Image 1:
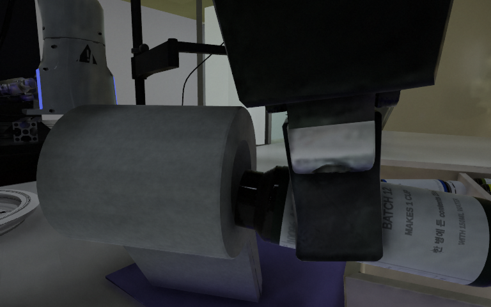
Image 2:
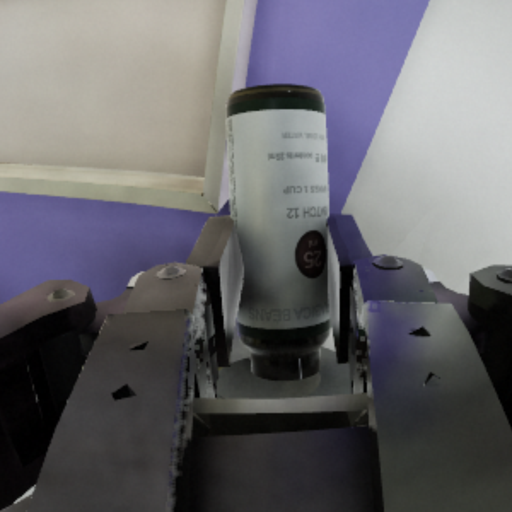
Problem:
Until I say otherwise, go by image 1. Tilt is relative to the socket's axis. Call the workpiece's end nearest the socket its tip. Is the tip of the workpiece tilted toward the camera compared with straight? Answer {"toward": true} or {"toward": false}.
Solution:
{"toward": true}
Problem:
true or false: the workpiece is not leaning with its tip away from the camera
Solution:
true
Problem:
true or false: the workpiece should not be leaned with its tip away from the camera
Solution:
false
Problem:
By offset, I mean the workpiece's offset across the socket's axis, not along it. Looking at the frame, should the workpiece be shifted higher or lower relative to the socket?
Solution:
Higher
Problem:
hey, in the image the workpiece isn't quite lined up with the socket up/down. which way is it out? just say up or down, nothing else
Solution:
down
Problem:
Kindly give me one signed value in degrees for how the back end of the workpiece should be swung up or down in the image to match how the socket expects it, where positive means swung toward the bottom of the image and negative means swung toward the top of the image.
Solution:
-6°
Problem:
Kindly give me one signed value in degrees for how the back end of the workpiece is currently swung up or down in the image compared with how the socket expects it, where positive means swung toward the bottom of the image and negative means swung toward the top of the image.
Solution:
+6°
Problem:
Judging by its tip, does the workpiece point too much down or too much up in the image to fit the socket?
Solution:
up
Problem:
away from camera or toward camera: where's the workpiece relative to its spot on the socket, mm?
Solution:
toward camera, 3 mm
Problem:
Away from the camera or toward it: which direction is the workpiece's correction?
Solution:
Away from the camera.
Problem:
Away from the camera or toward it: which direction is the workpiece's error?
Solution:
Toward the camera.
